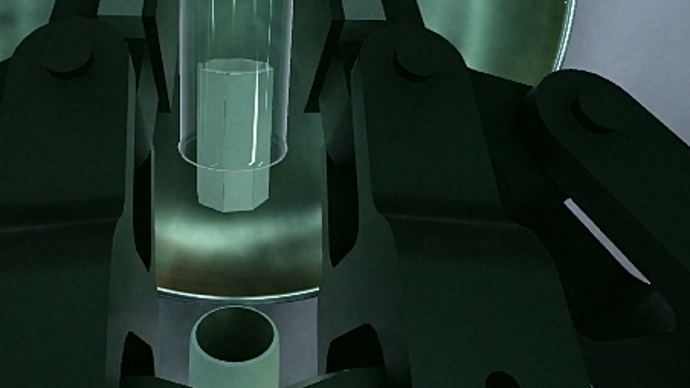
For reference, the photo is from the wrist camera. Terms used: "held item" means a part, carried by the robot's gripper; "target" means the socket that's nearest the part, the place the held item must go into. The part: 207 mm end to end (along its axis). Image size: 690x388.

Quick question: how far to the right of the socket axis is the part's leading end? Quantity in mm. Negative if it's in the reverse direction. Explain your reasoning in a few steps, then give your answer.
Leading end at (232, 193), socket at (235, 332)
Gap along the axis ≈ 28.9 mm
Pushed straight in, it lands at (228, 323)
Its miss has a component of 6.5 px left
Scale that way ≈ 4.83 px/mm
Offset = 6.5 / 4.83 = 1.3 mm
=> -1.3
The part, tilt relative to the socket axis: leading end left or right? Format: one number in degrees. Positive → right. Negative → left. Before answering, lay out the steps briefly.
Leading end at (232, 193)
30 mm back along its center line: (235, 45)
If it were straight, that would be at (235, 43)
The difference has a component of 0.1 px left
At about 5.38 px/mm, that's 0.1 / 5.38 = 0.0 mm
Its tail end leans asin(0.0 / 30) = 0° that way
=> 0
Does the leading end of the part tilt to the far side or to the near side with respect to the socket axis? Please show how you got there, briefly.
If it were straight, the part would be seen about 66° from end-on
It's seen about 63° from end-on
Its tail end leans 66 - 63 = 3° to the near side, so its leading end points to the far side
=> Far side
